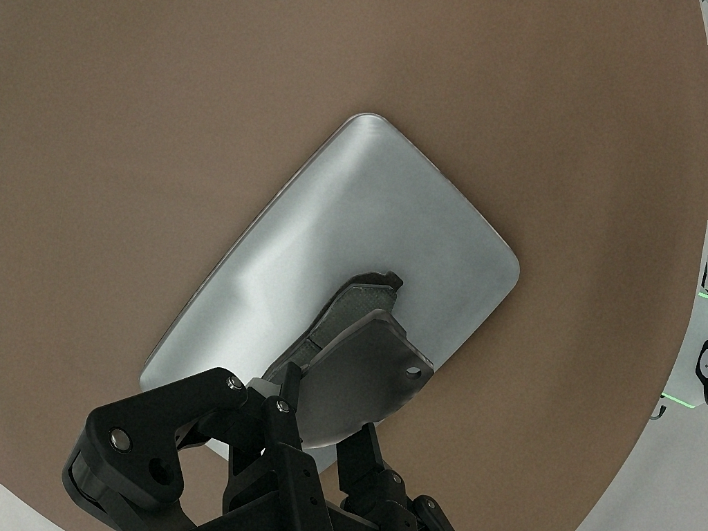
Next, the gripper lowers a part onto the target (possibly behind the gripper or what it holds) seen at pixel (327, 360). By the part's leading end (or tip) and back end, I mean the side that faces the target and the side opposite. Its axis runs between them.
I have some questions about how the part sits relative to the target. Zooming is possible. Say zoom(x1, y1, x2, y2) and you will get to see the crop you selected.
zoom(150, 240, 440, 530)
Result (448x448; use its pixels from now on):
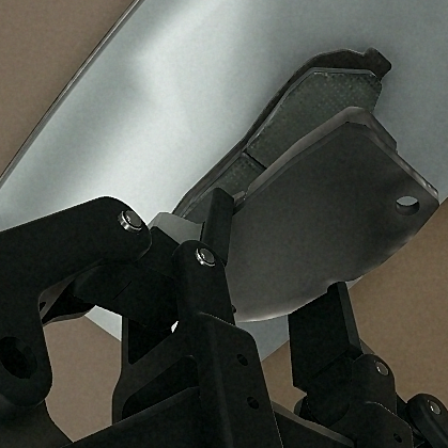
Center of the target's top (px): (274, 185)
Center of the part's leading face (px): (275, 206)
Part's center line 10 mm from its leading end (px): (268, 228)
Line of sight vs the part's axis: 42°
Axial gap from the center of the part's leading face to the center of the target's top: 26 mm
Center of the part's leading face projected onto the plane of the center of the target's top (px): (275, 173)
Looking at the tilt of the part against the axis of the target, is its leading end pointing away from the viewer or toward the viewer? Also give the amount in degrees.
Toward, 14°
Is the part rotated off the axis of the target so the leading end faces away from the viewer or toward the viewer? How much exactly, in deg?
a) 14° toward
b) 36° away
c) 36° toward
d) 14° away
a
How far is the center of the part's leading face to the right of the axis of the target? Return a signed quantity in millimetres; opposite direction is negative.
0
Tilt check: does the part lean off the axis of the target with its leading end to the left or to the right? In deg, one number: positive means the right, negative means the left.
11
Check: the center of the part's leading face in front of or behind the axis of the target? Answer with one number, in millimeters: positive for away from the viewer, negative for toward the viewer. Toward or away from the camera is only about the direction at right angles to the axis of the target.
-5
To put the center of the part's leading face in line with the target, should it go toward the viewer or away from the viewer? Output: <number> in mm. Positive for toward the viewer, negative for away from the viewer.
-5
